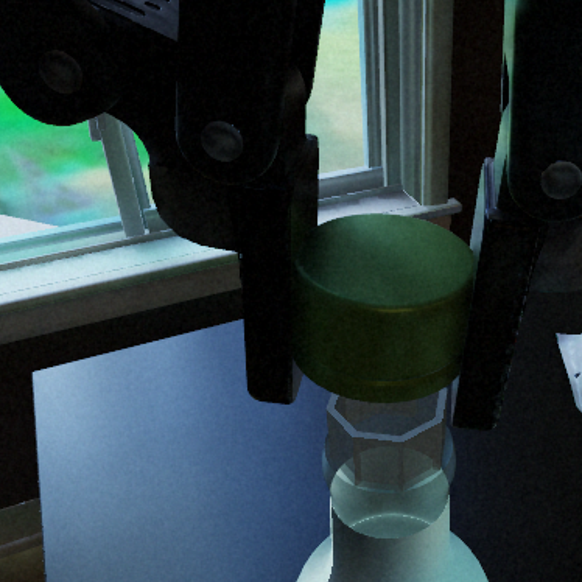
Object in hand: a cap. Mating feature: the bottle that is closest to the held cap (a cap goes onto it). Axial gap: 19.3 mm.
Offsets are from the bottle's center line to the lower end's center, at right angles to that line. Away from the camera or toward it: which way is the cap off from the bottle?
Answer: toward
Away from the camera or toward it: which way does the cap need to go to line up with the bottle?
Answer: away
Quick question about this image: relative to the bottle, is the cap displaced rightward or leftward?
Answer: It's displaced leftward.
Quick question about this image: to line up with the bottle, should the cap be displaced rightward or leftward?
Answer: It should be displaced rightward.
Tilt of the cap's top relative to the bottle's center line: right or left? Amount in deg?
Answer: Right, 5 deg
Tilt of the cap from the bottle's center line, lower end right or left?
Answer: Left
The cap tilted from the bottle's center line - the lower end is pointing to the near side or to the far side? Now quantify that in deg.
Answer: Far side, 1 deg
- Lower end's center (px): (379, 343)
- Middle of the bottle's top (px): (387, 398)
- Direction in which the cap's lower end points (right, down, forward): [-0.08, 0.81, 0.57]
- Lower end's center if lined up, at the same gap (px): (386, 311)
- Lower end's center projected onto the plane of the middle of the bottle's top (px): (382, 433)
